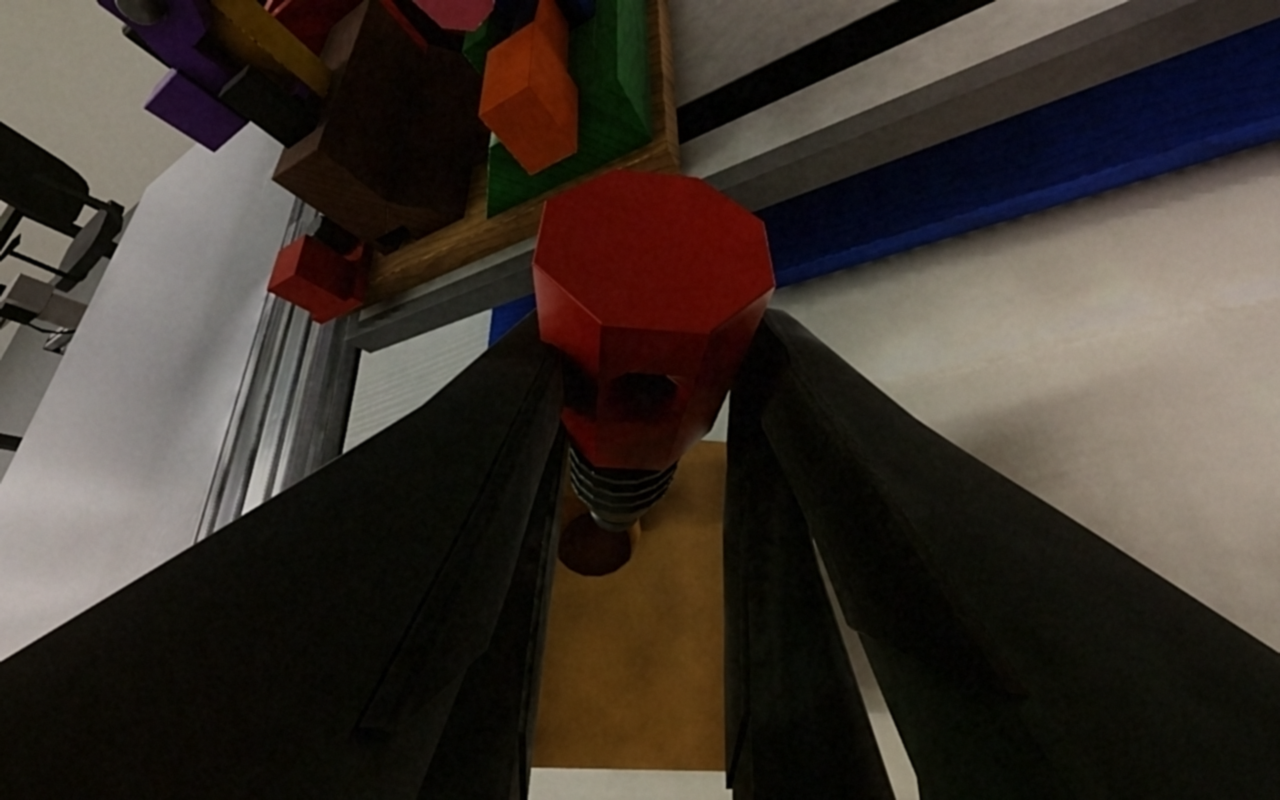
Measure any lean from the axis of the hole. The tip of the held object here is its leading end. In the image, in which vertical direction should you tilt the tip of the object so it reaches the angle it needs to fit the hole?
Up
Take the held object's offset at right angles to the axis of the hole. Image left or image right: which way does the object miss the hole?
Image right
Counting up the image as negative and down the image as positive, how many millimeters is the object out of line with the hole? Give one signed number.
-4.5 mm
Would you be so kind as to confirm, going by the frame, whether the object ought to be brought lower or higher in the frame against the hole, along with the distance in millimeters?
Lower, 4.5 mm
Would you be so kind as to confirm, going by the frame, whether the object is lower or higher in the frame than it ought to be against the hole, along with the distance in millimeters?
Higher, 4.5 mm
